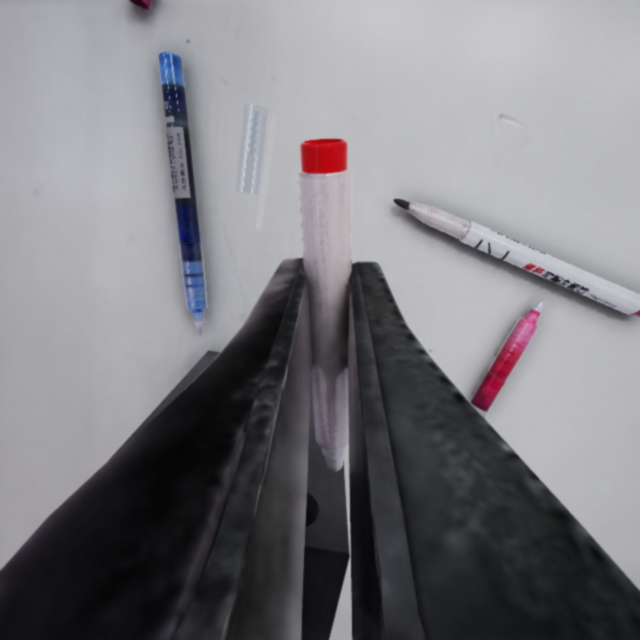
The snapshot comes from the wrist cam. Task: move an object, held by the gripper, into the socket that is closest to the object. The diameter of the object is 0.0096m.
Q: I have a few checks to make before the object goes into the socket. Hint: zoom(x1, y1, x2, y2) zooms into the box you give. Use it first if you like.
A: zoom(260, 330, 480, 550)
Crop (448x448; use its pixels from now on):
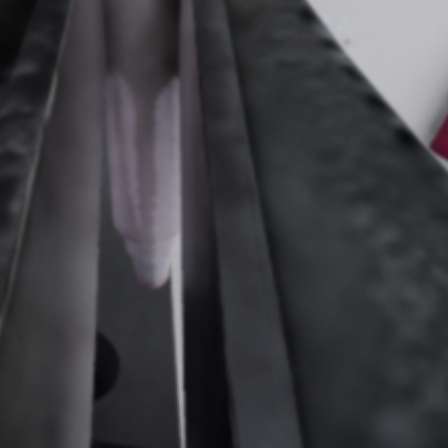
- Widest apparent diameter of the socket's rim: 113 px
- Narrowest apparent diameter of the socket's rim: 84 px
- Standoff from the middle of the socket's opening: 11.4 mm
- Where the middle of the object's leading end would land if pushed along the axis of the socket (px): [136, 346]
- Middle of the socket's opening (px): [64, 359]

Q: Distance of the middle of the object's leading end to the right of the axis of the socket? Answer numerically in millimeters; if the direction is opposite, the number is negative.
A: 9.5

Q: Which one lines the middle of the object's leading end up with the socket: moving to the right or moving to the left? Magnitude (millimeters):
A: Left, 9.5 mm
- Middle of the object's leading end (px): [151, 278]
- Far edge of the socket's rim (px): [74, 321]
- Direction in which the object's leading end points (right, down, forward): [0.04, 0.85, 0.52]

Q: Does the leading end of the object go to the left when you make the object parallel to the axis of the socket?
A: Yes

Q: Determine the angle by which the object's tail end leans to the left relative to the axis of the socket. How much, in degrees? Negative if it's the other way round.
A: 10

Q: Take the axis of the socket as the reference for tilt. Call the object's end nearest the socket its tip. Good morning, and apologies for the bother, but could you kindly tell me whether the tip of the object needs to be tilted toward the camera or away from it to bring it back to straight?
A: Toward

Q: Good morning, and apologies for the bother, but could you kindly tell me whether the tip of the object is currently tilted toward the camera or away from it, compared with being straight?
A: Away

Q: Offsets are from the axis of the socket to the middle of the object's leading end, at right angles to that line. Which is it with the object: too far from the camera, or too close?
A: Too far from the camera, 5.6 mm.

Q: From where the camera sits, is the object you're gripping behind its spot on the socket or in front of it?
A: Behind
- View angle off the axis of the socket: 48°
